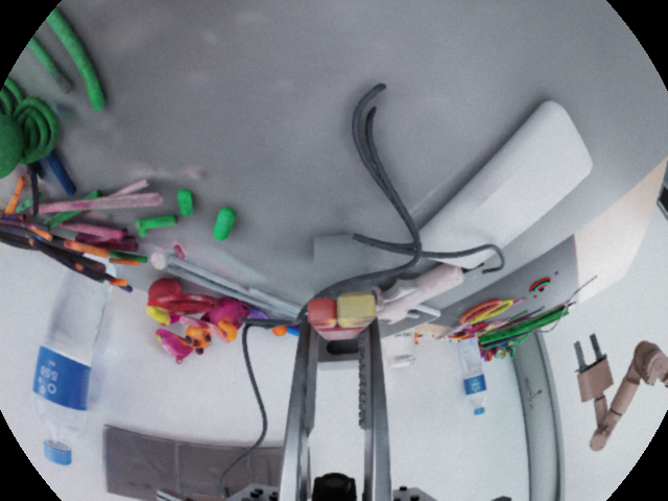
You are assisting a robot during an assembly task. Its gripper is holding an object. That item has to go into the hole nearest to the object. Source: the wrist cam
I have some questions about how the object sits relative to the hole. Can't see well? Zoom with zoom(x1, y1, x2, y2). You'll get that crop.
zoom(260, 230, 400, 370)
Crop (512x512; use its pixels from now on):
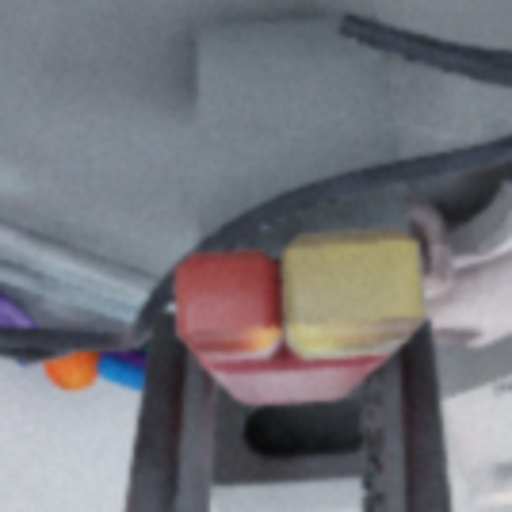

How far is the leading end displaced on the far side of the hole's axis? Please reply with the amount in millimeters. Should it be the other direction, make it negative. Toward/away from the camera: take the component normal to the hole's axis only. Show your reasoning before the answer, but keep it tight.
Leading end at (291, 370), hole at (313, 415)
Gap along the axis ≈ 2.7 mm
Pushed straight in, it lands at (291, 375)
Its miss has a component of 37.8 px further from the camera
Scale that way ≈ 5.81 px/mm
Offset = 37.8 / 5.81 = 6.5 mm
Final answer: +6.5

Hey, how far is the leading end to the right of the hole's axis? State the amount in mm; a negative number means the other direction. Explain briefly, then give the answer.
Leading end at (291, 370), hole at (313, 415)
Gap along the axis ≈ 2.7 mm
Pushed straight in, it lands at (291, 375)
Its miss has a component of 26.6 px to the left
Scale that way ≈ 6.14 px/mm
Offset = 26.6 / 6.14 = 4.3 mm
Final answer: -4.3

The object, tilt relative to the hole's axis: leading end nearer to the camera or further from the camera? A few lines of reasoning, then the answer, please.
If it were straight, the object would be seen about 17° from end-on
It's seen about 5° from end-on
Its tail end leans 17 - 5 = 12° nearer to the camera, so its leading end points further from the camera
Final answer: Further

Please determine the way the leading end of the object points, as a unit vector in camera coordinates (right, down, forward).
[0.02, 0.39, 0.92]

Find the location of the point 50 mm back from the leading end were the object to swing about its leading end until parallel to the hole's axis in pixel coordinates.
(298, 241)
